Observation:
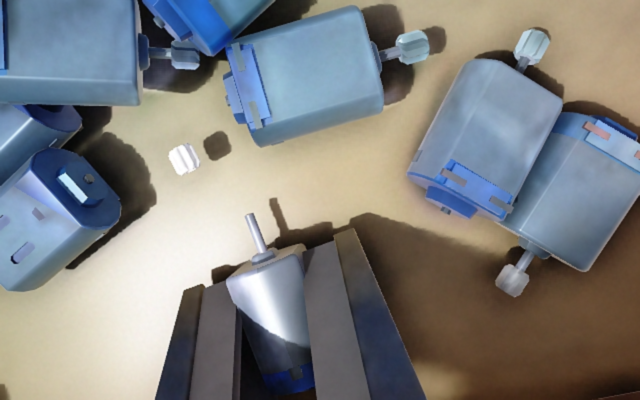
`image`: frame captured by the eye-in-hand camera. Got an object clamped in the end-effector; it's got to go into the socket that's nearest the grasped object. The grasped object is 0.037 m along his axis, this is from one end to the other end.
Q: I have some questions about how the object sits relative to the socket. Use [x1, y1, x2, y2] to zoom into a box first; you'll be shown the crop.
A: [60, 60, 380, 380]
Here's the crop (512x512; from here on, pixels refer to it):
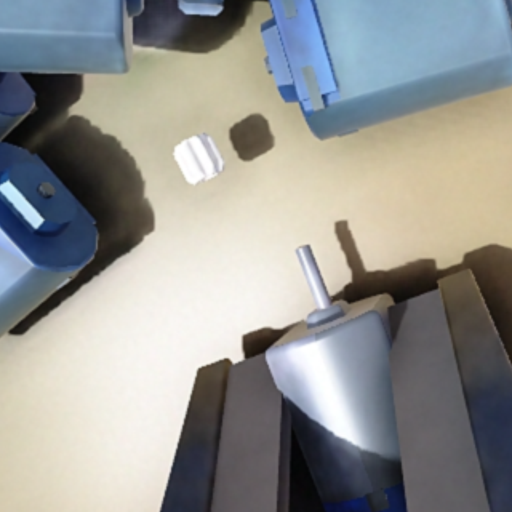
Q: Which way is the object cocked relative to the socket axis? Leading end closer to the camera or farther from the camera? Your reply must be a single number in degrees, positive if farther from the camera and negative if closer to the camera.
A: -1
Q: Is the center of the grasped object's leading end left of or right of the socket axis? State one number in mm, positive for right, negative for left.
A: 6.2
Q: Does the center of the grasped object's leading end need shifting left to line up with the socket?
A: yes
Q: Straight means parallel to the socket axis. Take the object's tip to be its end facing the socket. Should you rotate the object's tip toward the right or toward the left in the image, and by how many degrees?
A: Toward the left, 6°
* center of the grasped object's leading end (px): (301, 245)
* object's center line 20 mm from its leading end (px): (359, 394)
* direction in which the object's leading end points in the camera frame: [-0.36, -0.93, -0.03]
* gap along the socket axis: 12.6 mm
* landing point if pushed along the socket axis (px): (254, 155)
